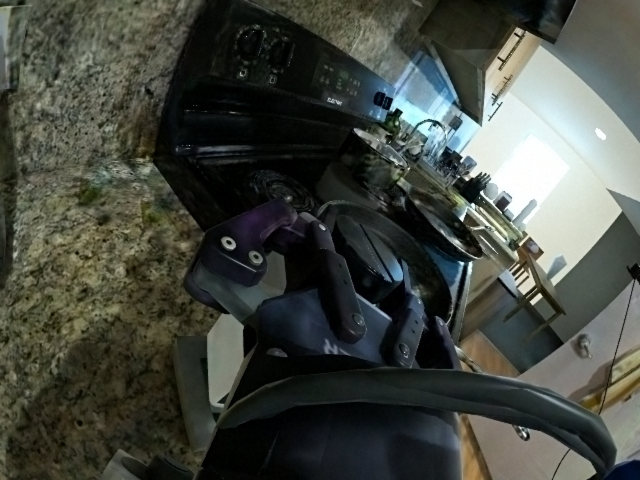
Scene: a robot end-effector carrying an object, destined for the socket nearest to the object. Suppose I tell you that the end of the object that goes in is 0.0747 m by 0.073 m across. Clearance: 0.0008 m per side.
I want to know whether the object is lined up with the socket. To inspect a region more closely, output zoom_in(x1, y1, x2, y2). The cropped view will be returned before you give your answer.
zoom_in(90, 170, 400, 480)
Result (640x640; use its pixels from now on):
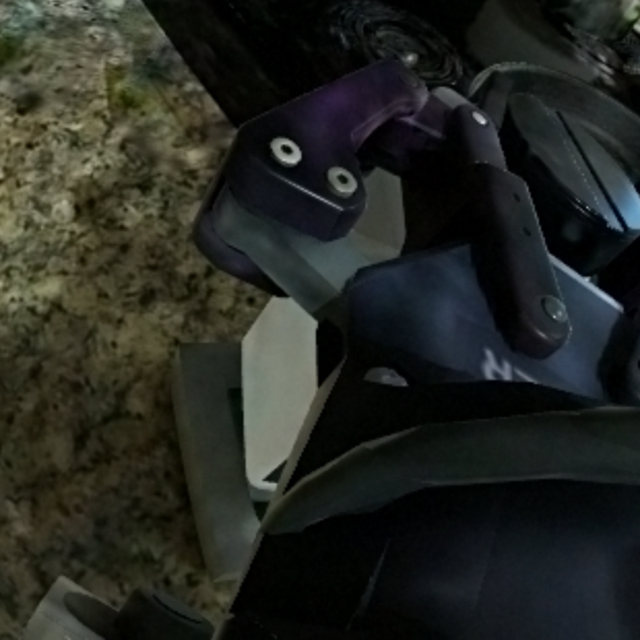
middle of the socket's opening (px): (315,437)
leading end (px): (317,420)
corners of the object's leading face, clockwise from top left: (240,336), (373,365), (399,500), (245,488)
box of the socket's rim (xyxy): [222, 360, 409, 527]
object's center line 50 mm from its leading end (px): (373,369)
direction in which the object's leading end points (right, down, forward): [-0.61, 0.70, 0.39]
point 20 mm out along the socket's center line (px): (327,423)
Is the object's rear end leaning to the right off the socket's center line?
yes
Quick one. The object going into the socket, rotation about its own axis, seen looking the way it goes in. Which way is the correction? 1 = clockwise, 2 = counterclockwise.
2
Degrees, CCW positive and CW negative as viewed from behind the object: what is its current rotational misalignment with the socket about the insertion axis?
-11°
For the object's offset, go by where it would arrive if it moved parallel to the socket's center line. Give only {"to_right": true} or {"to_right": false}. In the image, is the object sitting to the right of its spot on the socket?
{"to_right": false}
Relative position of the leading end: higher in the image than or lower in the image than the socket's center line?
higher
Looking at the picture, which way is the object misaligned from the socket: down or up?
Up
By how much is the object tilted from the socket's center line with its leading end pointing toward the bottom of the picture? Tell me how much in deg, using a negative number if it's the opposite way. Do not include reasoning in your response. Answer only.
7
